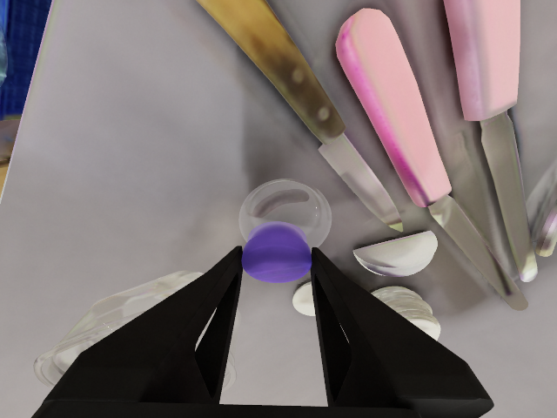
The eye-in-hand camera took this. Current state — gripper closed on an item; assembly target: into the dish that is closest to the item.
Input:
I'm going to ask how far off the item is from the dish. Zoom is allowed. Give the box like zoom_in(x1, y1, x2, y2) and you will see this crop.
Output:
zoom_in(190, 140, 370, 320)
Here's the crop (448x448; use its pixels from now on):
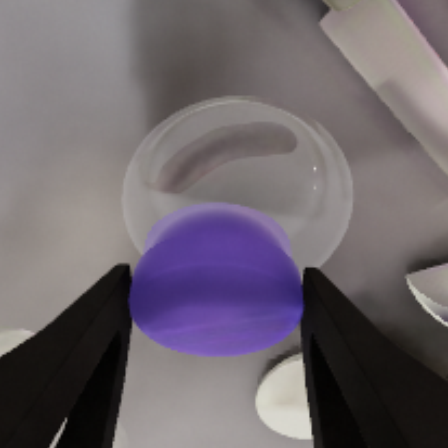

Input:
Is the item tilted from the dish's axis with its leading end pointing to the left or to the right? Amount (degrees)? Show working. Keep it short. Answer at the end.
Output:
Leading end at (217, 252)
10 mm back along its center line: (216, 285)
If it were straight, that would be at (217, 277)
The difference has a component of 1.6 px to the left
At about 4.15 px/mm, that's 1.6 / 4.15 = 0.4 mm
Its tail end leans asin(0.4 / 10) = 2° that way, so its leading end points to the right
Answer: Right, 2°

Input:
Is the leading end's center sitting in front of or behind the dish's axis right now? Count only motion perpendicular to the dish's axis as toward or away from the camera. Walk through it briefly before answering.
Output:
Leading end at (217, 252), dish at (237, 206)
Gap along the axis ≈ 6.5 mm
Pushed straight in, it lands at (217, 238)
Its miss has a component of 30.8 px away from the viewer
Scale that way ≈ 3.23 px/mm
Offset = 30.8 / 3.23 = 9.5 mm
Answer: Behind

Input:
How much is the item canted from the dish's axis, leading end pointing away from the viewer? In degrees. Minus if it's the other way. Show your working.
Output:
Leading end at (217, 252)
10 mm back along its center line: (216, 285)
If it were straight, that would be at (217, 277)
The difference has a component of 9.6 px away from the viewer
At about 3.34 px/mm, that's 9.6 / 3.34 = 2.9 mm
Its tail end leans asin(2.9 / 10) = 17° that way, so its leading end points toward the viewer
Answer: -17
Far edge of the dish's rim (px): (240, 293)
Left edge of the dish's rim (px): (128, 211)
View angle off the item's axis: 52°
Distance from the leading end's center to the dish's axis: 11.1 mm
